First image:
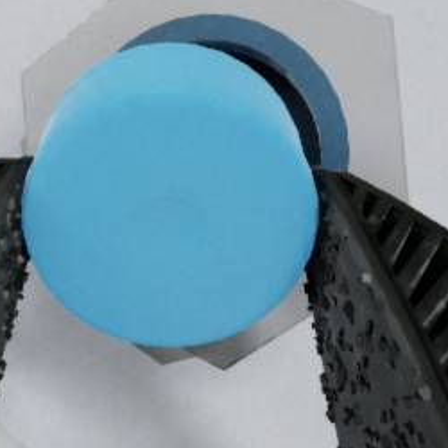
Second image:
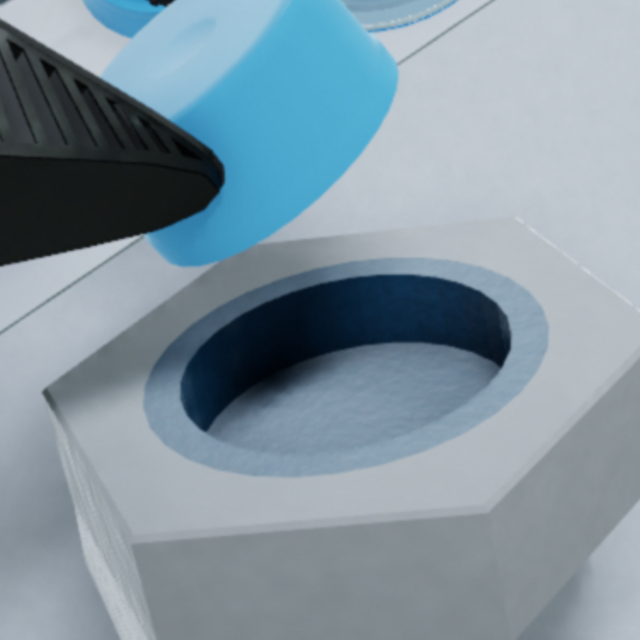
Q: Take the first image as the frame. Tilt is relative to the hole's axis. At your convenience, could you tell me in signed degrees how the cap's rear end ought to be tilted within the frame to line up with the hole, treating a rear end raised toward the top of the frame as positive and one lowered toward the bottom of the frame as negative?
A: +24°
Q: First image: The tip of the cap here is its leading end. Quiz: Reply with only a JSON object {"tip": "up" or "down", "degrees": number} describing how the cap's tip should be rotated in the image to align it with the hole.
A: {"tip": "down", "degrees": 24}
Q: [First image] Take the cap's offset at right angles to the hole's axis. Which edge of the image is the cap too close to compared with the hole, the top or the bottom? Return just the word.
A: bottom
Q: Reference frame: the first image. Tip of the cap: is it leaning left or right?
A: Left.
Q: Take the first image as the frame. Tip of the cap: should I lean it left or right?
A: Right.
